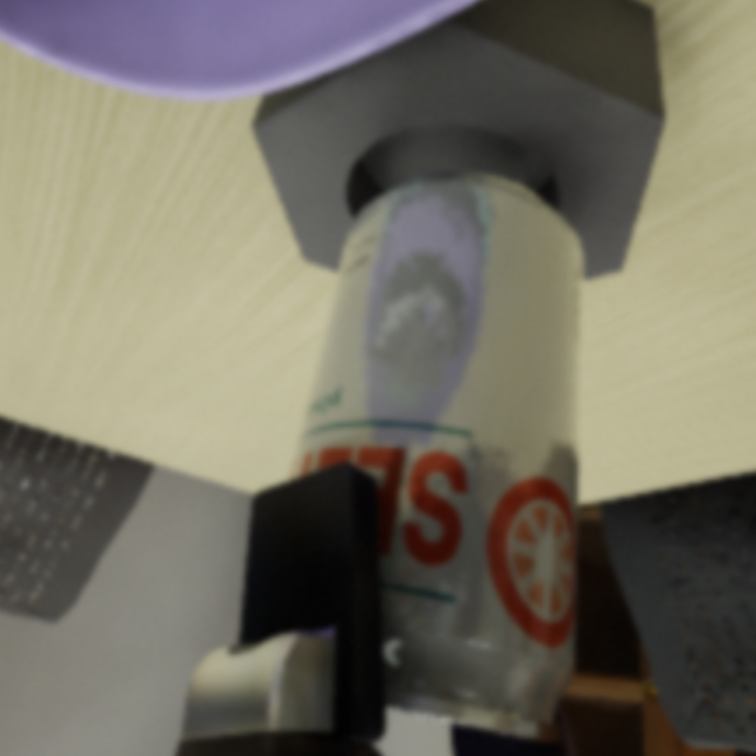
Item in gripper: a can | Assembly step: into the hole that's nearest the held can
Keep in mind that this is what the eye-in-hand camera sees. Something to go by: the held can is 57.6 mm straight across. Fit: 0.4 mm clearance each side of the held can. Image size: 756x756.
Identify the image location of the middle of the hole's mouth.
(449, 205)
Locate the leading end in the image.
(464, 234)
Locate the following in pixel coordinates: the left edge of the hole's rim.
(346, 196)
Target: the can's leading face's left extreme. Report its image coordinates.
(372, 224)
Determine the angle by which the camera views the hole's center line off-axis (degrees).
49 degrees
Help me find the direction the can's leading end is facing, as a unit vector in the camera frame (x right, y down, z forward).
[0.18, -0.86, 0.48]
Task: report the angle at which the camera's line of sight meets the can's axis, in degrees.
52 degrees
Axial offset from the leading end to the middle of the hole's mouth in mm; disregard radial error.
16.0 mm
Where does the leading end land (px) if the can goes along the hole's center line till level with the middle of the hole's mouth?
(469, 187)
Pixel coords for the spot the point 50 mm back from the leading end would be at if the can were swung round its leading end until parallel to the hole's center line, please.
(445, 416)
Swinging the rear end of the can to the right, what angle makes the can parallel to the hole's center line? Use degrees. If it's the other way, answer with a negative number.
1
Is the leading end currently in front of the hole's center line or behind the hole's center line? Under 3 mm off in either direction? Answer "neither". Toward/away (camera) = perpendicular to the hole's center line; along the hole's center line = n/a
In front
